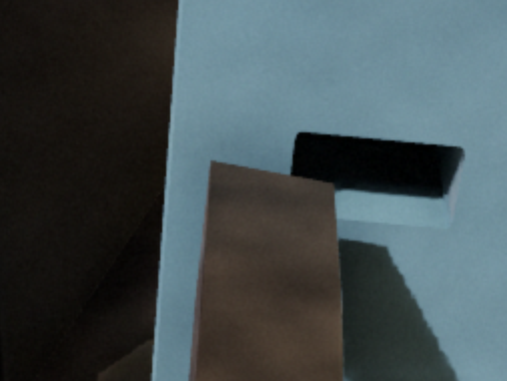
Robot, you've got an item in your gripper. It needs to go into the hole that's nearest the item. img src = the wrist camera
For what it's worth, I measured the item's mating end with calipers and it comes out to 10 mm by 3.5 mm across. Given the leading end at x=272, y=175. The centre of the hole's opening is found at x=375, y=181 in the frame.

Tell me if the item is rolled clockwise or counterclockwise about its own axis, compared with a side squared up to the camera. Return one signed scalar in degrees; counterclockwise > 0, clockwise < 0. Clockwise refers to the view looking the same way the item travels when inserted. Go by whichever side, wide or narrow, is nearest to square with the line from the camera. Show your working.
Across its leading end, its midline runs from x=210, y=163 to x=332, y=186
Square to the camera, that would run from x=209, y=173 to x=334, y=177
So it's rolled about 10° clockwise
Answer: -10
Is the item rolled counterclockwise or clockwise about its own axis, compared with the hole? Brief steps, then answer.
Across its leading end, its midline runs from x=210, y=163 to x=332, y=186
Matched to the hole, that would run from x=209, y=169 to x=334, y=180
So it's rolled about 6° clockwise
Answer: clockwise
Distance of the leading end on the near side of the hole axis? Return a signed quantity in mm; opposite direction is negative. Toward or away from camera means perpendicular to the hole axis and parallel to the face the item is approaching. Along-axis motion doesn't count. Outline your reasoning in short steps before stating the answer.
Leading end at x=272, y=175, hole at x=375, y=181
Gap along the axis ≈ 6.9 mm
Pushed straight in, it lands at x=272, y=137
Its miss has a component of 48.8 px to the near side
Scale that way ≈ 10.65 px/mm
Offset = 48.8 / 10.65 = 4.6 mm
Answer: 4.6
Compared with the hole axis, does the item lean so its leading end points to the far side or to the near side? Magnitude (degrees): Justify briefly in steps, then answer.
If it were straight, the item would be seen about 27° from end-on
It's seen about 32° from end-on
Its tail end leans 32 - 27 = 5° to the far side, so its leading end points to the near side
Answer: near side, 5 degrees
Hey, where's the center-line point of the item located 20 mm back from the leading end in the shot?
x=267, y=327
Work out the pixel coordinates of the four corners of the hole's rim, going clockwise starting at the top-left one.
x=295, y=131, x=466, y=147, x=451, y=229, x=285, y=214
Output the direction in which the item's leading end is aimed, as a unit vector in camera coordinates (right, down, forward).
[0.00, -0.57, 0.82]
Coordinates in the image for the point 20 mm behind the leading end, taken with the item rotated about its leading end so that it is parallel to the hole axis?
x=269, y=308
